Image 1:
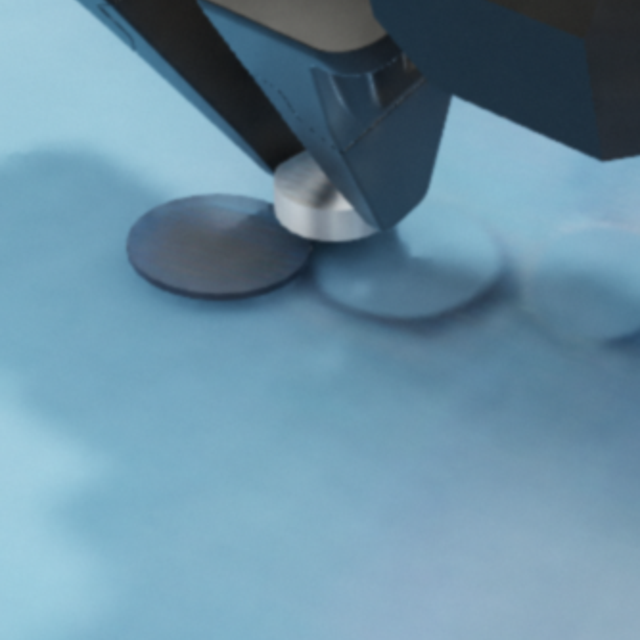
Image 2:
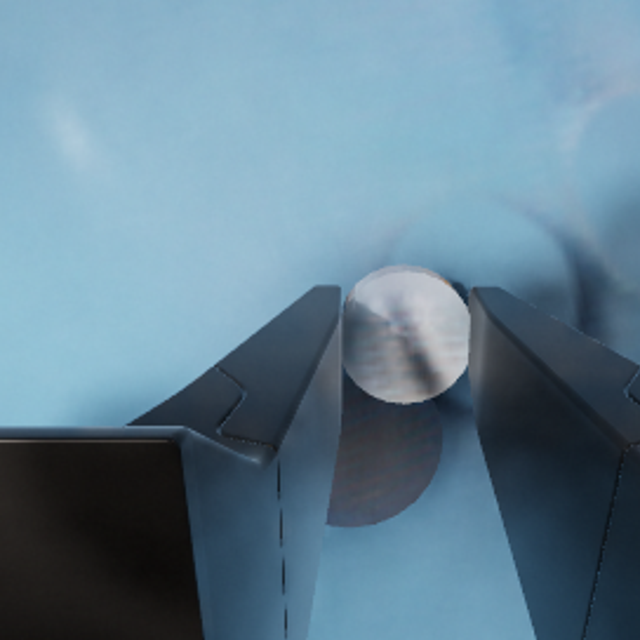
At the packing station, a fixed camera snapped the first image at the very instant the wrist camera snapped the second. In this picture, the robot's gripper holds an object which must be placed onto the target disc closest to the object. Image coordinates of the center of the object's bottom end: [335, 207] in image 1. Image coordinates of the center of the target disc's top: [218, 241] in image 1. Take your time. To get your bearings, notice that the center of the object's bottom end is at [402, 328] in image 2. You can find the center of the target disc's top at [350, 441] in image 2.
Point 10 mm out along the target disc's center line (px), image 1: [219, 189]
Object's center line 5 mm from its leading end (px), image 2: [405, 337]
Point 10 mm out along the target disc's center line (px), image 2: [351, 465]
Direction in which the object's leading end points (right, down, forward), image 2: [-0.02, -0.23, 0.97]
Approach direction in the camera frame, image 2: [-0.03, -0.18, 0.98]
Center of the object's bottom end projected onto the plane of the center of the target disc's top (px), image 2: [401, 325]
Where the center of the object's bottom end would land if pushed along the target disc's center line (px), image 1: [334, 218]
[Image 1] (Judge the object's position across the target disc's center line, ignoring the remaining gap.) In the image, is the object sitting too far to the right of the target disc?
Yes
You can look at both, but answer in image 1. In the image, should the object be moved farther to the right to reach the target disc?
No
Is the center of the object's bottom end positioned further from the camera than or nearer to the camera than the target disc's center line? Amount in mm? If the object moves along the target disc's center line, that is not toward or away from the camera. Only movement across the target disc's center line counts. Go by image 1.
7.9 mm further
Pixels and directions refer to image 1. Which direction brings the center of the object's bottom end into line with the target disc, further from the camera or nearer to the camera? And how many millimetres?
7.9 mm nearer
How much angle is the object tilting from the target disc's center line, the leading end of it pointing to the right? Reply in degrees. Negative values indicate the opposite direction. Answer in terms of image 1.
+2
